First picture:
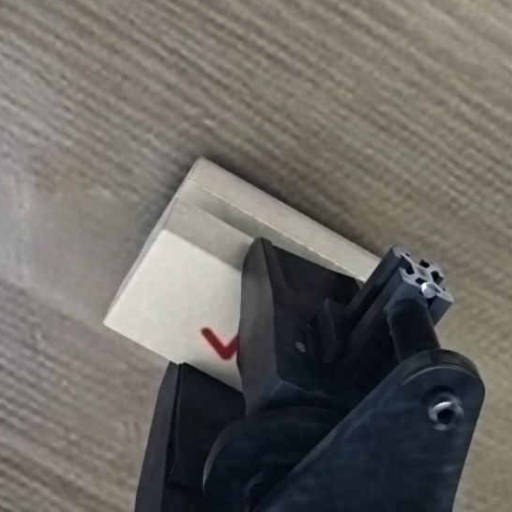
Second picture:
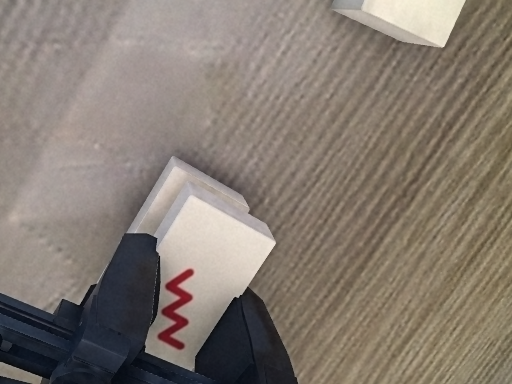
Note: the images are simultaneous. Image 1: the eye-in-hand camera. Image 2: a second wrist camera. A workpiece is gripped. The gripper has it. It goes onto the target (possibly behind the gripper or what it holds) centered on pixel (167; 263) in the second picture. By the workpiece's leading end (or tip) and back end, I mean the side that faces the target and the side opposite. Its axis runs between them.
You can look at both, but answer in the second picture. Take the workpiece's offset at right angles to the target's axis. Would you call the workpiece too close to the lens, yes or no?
No
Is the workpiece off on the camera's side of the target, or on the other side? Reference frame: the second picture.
the other side
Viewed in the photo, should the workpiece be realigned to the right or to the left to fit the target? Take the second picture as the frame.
Left
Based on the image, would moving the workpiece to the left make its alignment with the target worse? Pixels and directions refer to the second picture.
No
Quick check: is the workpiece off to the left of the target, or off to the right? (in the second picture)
It's off to the right.
